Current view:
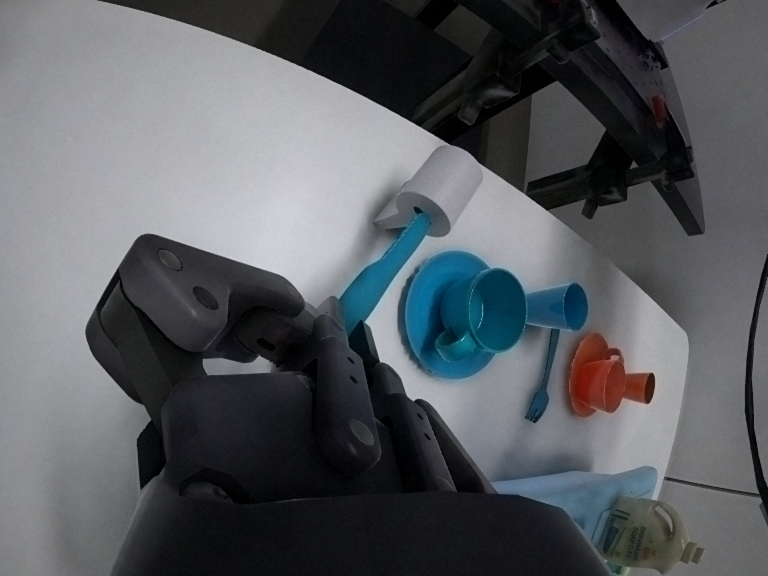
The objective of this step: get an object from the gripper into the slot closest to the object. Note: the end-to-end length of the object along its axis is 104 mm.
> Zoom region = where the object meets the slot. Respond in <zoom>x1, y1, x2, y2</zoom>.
<zoom>370, 180, 480, 290</zoom>
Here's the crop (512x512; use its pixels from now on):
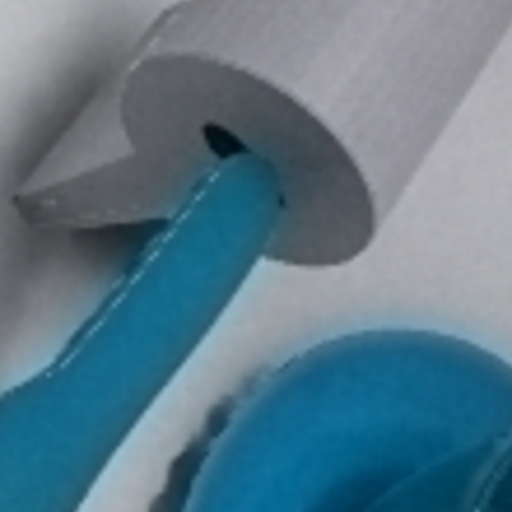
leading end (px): (268, 167)
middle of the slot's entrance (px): (244, 166)
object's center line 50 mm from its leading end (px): (54, 445)
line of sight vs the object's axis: 46°
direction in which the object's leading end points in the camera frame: [0.51, -0.69, 0.50]
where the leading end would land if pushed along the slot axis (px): (276, 155)
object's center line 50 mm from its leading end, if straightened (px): (42, 485)

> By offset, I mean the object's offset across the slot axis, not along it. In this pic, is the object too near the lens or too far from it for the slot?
Too near

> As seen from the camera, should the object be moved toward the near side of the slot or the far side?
far

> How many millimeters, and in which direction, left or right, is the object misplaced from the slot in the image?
2.5 mm, right

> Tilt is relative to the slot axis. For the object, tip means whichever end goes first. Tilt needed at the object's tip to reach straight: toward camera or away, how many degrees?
Toward, 11°

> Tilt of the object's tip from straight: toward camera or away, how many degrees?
Away, 11°
